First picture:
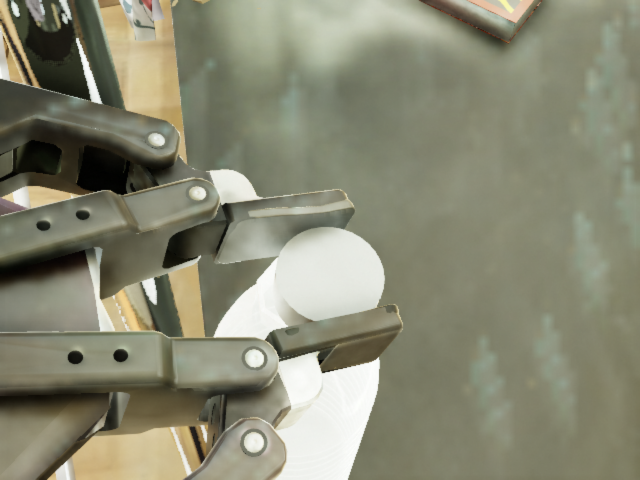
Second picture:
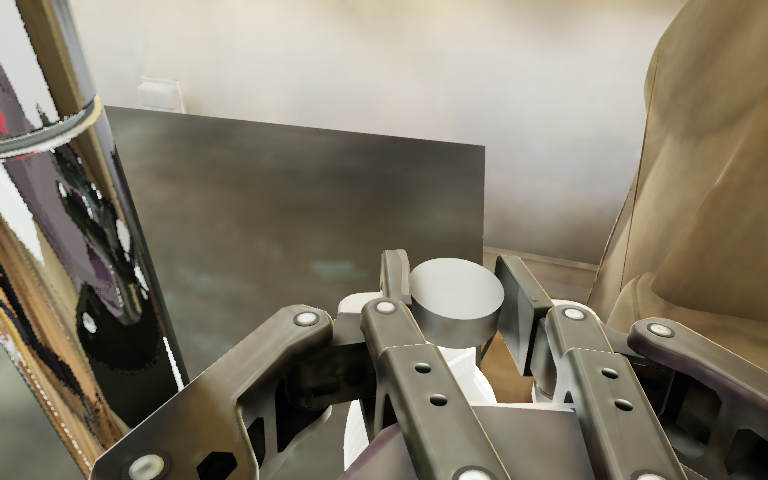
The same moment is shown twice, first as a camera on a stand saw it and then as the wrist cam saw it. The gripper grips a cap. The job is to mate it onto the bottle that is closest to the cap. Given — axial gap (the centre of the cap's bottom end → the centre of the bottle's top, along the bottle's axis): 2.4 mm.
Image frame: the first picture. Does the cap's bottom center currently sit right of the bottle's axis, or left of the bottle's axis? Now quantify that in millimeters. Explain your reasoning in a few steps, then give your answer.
Bottom at x=324, y=293, bottle at x=298, y=290
Gap along the axis ≈ 2.4 mm
Pushed straight on, it lands at x=324, y=297
Its miss has a component of 26.1 px right
Scale that way ≈ 3.5 px/mm
Offset = 26.1 / 3.5 = 7.5 mm
Answer: 7.5 mm right

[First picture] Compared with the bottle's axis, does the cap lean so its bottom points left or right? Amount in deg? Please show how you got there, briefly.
Bottom at x=324, y=293
10 mm back along its center line: x=329, y=277
If it were straight, that would be at x=326, y=277
The difference has a component of 2.8 px right
At about 3.69 px/mm, that's 2.8 / 3.69 = 0.8 mm
Its top leans asin(0.8 / 10) = 5° that way, so its bottom points left
Answer: 5 degrees left

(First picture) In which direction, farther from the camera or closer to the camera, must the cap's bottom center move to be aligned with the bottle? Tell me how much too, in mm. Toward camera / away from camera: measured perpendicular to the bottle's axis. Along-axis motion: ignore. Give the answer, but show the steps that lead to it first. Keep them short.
The first picture: bottom at x=324, y=293, bottle at x=298, y=290
The second picture: bottom at x=450, y=315, bottle at x=437, y=334
Let g be the gap along the axis, d the offset away from the first picture's camera, and s the offset to the right in the first picture
s ≈ 7.5 mm
In the first picture it looks -0.5 mm out along the axis: 0.45 g + 0.89 d - 0.03 s = -0.5
In the second picture it looks 6.8 mm out along the axis: 0.67 g + 0.16 d + 0.73 s = 6.8
Solving: g = 2.3 mm, d = -1.5 mm
Answer: 1.5 mm farther
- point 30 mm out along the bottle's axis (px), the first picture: x=301, y=236
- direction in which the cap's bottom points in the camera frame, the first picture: [-0.13, 0.51, 0.85]
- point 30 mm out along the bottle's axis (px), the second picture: x=448, y=262
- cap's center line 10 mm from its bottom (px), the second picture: x=454, y=291
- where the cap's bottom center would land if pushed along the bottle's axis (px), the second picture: x=449, y=320

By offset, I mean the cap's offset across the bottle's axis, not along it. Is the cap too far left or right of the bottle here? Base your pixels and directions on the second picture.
right
